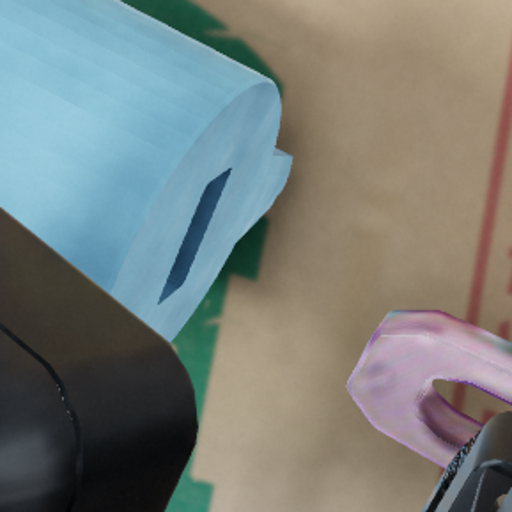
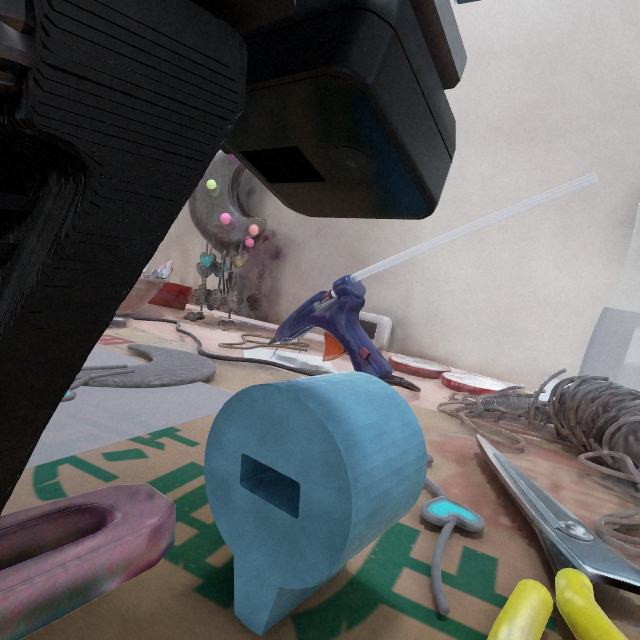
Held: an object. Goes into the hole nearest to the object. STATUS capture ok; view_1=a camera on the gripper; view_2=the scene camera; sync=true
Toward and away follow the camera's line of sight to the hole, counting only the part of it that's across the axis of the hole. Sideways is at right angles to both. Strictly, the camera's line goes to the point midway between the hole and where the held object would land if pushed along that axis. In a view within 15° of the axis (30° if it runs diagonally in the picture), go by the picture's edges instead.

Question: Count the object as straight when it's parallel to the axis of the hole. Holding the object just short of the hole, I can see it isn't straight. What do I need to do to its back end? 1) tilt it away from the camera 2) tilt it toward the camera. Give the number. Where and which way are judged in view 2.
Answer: 2
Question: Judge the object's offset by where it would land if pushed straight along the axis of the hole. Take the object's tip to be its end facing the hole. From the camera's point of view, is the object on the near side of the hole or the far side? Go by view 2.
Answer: The far side.
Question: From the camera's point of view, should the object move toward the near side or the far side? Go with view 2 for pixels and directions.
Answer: Toward the near side.
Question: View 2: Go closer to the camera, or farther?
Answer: Closer.
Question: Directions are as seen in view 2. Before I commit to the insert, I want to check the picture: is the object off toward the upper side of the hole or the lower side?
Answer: It's off toward the upper side in the picture.
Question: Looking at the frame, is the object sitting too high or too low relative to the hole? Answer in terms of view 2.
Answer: Too high
